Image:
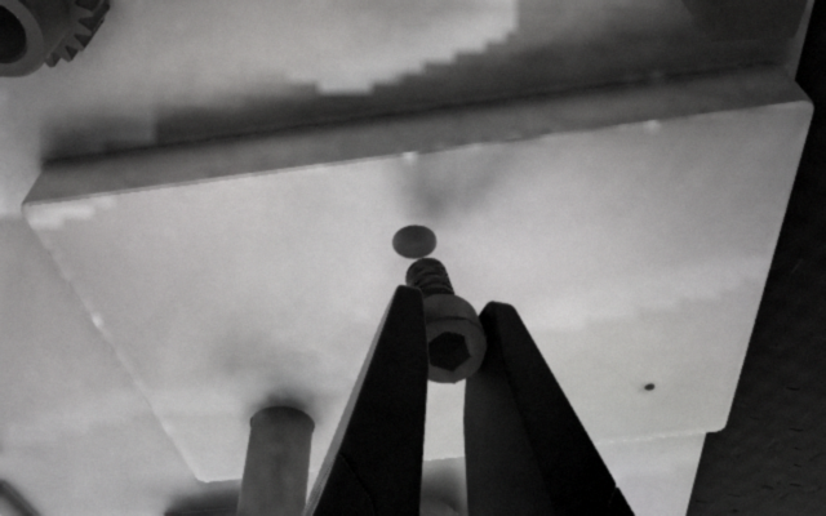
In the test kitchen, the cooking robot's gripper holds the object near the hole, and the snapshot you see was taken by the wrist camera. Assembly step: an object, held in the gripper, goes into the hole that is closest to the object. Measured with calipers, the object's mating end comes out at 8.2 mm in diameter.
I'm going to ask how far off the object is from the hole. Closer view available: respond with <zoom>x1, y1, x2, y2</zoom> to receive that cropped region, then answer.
<zoom>270, 170, 550, 450</zoom>
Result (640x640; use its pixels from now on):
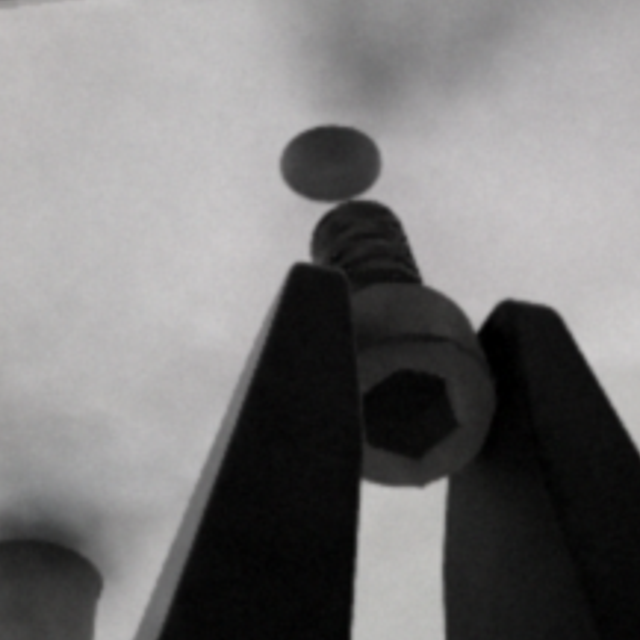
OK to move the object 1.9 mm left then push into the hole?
No. Swing the object's back end 6° left and 18° away from the camera, pivoting on its leading end. Then make that move, and slide it straight in.
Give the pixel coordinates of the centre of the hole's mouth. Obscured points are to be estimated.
(331, 165)
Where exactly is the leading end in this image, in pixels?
(356, 240)
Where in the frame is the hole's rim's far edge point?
(333, 202)
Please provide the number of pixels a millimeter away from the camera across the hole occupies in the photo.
8.3
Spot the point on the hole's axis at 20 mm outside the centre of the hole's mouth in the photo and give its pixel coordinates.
(338, 327)
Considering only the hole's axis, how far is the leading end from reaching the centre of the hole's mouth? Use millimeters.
9.6 mm
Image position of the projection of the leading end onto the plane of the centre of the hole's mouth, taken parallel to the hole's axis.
(352, 166)
